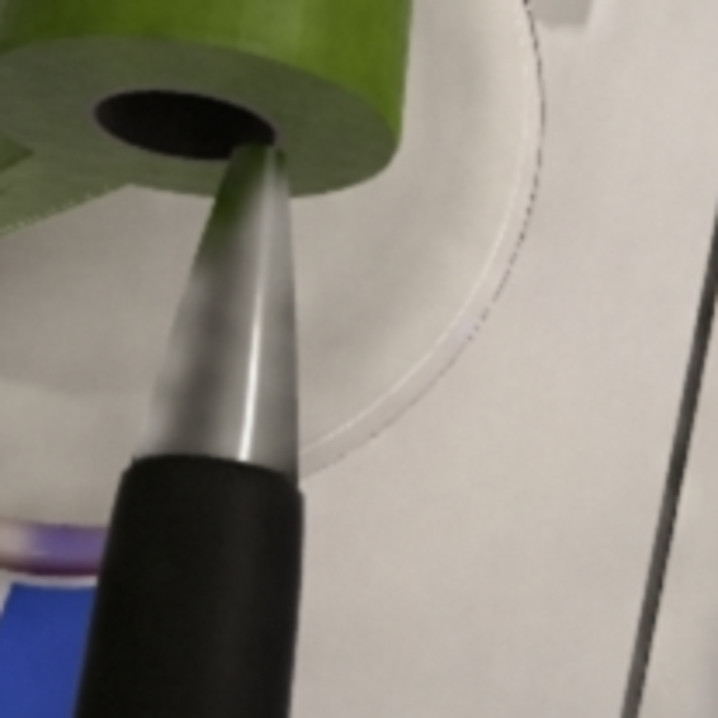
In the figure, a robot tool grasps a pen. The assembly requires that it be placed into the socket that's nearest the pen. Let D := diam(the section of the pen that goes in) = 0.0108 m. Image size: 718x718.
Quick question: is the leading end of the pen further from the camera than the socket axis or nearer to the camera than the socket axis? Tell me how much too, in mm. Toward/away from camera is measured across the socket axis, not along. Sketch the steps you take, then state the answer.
Leading end at (259, 155), socket at (185, 127)
Gap along the axis ≈ 2.8 mm
Pushed straight in, it lands at (265, 112)
Its miss has a component of 26.2 px nearer to the camera
Scale that way ≈ 5.73 px/mm
Offset = 26.2 / 5.73 = 4.6 mm
So: 4.6 mm nearer
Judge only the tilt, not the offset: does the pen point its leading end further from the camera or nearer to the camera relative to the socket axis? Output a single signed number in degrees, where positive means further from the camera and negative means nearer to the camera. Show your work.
If it were straight, the pen would be seen about 70° from end-on
It's seen about 66° from end-on
Its rear end leans 70 - 66 = 4° nearer to the camera, so its leading end points further from the camera
So: 4
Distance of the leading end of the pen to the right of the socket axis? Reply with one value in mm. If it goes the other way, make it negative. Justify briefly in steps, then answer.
Leading end at (259, 155), socket at (185, 127)
Gap along the axis ≈ 2.8 mm
Pushed straight in, it lands at (265, 112)
Its miss has a component of 77.1 px to the right
Scale that way ≈ 15.85 px/mm
Offset = 77.1 / 15.85 = 4.9 mm
So: 4.9
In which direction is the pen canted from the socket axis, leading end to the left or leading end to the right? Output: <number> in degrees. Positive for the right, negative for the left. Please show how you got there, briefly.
Leading end at (259, 155)
20 mm back along its center line: (212, 497)
If it were straight, that would be at (212, 502)
The difference has a component of 1.1 px to the left
At about 18.54 px/mm, that's 1.1 / 18.54 = 0.1 mm
Its rear end leans asin(0.1 / 20) = 0° that way
So: 0
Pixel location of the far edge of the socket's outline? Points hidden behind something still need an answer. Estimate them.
(182, 158)
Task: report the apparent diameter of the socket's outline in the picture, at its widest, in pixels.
183
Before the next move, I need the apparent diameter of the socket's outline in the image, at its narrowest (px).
64
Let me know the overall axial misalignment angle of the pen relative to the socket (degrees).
4
